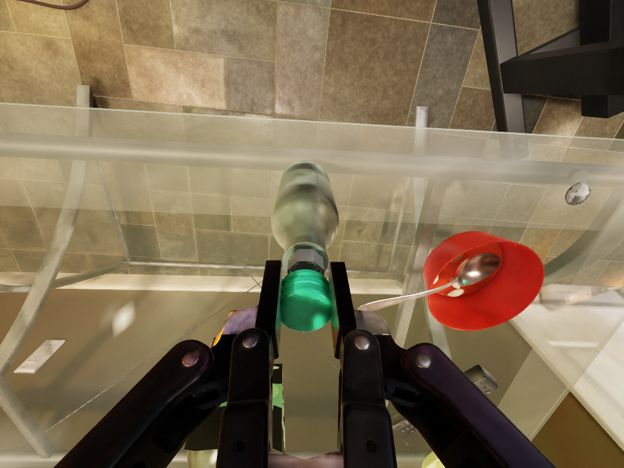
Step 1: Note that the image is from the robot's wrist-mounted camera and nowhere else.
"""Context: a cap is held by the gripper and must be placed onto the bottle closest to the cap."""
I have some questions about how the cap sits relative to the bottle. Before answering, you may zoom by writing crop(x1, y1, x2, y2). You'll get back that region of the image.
crop(260, 230, 360, 330)
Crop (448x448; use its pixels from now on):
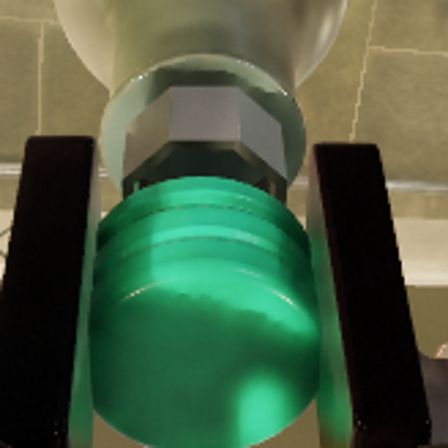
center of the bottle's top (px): (203,209)
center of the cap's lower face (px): (198,269)
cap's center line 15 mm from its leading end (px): (202,367)
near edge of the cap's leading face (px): (197,173)
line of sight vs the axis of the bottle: 36°
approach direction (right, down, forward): [-0.03, -0.46, 0.89]
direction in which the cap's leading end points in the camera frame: [-0.05, -0.47, 0.88]
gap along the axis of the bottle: 9 mm
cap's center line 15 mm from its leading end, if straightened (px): (198,366)
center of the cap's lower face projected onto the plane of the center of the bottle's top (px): (198,221)
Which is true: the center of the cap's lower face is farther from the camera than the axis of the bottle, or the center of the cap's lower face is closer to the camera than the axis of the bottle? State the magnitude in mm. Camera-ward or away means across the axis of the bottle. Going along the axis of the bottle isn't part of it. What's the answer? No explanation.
farther, 2 mm
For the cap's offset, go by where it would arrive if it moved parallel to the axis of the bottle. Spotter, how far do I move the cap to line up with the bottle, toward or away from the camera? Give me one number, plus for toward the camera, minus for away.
+2 mm
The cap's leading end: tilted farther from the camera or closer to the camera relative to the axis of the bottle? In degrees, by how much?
closer, 1°
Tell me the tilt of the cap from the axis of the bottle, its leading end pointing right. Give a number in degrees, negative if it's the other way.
-1
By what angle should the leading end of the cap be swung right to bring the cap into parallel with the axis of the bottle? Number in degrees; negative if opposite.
1
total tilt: 1°
